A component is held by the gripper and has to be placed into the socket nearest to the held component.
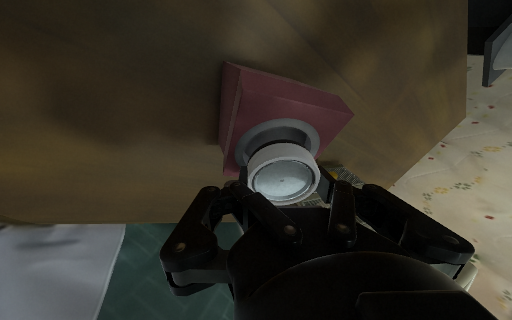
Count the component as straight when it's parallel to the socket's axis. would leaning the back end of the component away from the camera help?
yes
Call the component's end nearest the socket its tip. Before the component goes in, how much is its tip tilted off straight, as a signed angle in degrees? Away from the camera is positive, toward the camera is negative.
+11°
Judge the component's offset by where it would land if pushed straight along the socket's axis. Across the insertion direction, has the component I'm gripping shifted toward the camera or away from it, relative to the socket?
It has shifted away from the camera.
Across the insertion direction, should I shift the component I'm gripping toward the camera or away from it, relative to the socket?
I should shift it toward the camera.
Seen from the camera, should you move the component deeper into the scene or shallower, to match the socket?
Shallower
